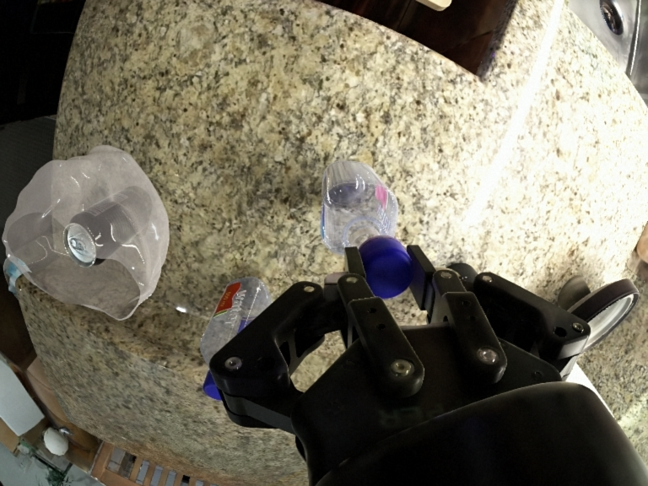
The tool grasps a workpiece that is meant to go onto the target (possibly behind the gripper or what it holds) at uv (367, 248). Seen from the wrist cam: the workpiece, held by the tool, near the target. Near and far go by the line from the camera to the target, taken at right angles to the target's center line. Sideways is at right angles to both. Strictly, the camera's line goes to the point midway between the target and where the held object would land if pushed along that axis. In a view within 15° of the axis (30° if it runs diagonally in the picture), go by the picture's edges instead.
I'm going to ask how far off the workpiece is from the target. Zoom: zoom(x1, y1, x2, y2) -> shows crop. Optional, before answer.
zoom(340, 200, 440, 300)
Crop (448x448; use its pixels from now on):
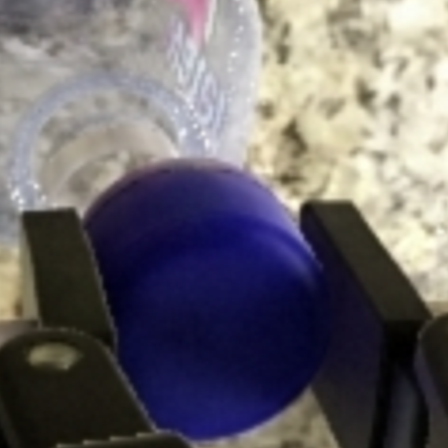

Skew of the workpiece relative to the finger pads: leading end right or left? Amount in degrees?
0°

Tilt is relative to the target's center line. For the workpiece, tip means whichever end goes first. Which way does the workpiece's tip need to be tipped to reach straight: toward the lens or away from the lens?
Toward the lens, by 4°.

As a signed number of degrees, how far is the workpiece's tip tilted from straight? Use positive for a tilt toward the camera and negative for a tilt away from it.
-4°

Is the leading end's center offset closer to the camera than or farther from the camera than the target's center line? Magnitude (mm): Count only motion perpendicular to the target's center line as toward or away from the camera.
2.5 mm closer
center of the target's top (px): (124, 218)
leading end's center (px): (182, 267)
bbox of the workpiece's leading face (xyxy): [65, 155, 297, 370]
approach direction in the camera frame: [0.00, -0.42, 0.91]
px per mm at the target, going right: 6.8
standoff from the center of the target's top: 23.5 mm
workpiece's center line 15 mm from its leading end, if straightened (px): (204, 325)
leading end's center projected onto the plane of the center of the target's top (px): (154, 191)
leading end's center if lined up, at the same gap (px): (148, 295)
